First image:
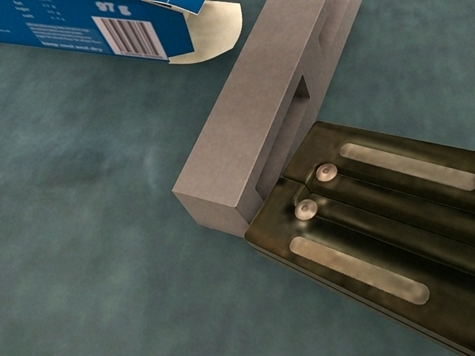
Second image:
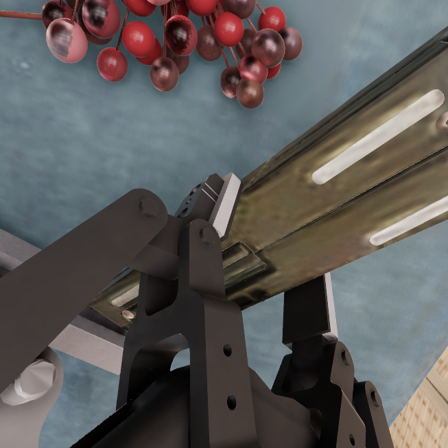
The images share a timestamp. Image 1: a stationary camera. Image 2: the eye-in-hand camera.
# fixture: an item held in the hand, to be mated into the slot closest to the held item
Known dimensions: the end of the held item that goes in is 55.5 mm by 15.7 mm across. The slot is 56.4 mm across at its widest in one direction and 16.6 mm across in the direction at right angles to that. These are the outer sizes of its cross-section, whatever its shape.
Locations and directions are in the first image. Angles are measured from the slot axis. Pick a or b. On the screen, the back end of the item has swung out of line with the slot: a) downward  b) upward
a

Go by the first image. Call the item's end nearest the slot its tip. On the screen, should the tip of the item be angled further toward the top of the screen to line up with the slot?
No

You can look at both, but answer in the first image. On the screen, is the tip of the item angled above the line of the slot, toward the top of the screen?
Yes

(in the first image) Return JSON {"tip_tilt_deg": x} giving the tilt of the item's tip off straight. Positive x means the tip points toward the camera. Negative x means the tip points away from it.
{"tip_tilt_deg": -13}

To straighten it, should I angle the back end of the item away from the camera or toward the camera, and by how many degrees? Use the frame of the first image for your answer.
Away from the camera, 13 degrees

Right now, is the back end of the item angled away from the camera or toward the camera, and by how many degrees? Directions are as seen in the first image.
Toward the camera, 13 degrees

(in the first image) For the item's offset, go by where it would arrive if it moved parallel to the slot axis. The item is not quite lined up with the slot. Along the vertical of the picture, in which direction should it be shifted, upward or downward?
Upward

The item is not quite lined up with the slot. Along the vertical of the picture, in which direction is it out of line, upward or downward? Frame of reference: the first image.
Downward

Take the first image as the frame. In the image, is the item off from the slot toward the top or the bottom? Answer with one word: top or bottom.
bottom

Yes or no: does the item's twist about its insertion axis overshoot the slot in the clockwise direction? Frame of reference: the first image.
Yes

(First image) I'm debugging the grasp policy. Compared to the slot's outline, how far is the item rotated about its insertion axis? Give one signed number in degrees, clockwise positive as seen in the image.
2°

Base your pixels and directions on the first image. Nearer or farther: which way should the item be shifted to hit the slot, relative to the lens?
Farther
